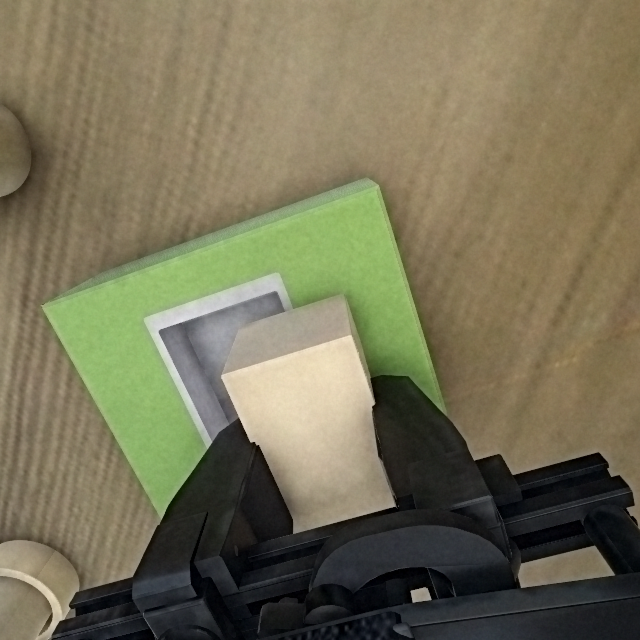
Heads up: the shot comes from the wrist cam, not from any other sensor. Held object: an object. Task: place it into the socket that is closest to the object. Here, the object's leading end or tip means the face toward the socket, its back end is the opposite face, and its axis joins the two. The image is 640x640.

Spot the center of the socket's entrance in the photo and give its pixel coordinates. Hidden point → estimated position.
(262, 416)
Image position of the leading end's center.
(328, 408)
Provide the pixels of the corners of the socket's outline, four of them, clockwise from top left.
(157, 330), (276, 290), (356, 492), (251, 521)
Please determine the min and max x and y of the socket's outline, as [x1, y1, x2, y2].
[157, 290, 356, 521]
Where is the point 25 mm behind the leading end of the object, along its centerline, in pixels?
(330, 462)
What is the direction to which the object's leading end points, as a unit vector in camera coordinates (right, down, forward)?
[0.00, -0.34, 0.94]
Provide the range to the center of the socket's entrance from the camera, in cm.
14.4 cm
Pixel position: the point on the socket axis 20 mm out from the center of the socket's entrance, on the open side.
(252, 457)
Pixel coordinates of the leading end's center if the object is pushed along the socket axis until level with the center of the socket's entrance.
(328, 406)
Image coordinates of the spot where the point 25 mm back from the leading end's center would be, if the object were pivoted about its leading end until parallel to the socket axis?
(328, 461)
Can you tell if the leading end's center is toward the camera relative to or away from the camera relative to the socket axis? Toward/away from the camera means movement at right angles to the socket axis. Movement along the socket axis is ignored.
toward
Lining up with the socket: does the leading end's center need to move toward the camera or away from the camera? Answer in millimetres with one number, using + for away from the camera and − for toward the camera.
5.8
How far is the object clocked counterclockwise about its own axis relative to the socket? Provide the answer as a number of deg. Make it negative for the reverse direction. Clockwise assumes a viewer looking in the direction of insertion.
-1
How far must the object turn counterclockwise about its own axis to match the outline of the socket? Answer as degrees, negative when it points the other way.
1
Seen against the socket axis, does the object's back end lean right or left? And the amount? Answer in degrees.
right, 1 degree
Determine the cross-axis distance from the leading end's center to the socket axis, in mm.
19.3 mm
